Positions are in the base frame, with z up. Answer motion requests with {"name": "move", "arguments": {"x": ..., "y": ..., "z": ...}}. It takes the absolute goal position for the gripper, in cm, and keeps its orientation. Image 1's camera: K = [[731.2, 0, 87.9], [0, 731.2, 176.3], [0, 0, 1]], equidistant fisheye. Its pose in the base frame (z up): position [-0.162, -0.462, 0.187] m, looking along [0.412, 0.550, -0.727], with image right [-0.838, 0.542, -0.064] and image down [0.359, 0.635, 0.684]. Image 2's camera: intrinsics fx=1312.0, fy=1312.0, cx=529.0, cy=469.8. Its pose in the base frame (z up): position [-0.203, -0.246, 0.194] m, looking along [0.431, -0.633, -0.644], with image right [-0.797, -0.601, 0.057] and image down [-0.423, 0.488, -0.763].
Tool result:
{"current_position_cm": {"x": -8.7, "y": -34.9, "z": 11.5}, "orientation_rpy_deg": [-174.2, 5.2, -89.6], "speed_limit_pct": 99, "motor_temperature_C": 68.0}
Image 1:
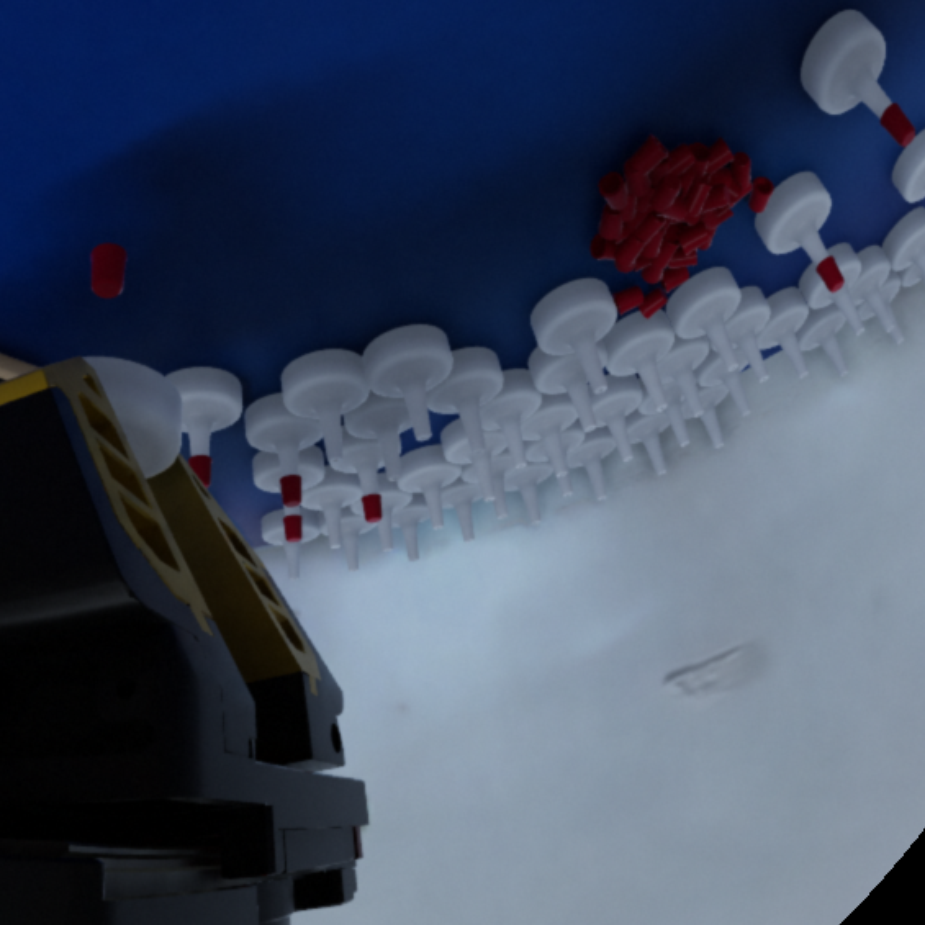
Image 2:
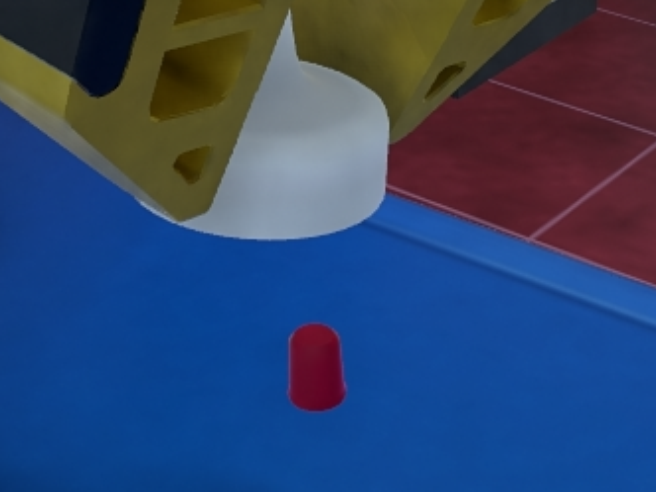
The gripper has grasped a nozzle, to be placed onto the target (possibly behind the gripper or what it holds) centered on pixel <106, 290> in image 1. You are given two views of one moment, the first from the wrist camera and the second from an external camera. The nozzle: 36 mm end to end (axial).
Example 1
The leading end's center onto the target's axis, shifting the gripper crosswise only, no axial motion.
{"name": "move", "arguments": {"x": -8.9, "y": -35.5, "z": 11.5}}
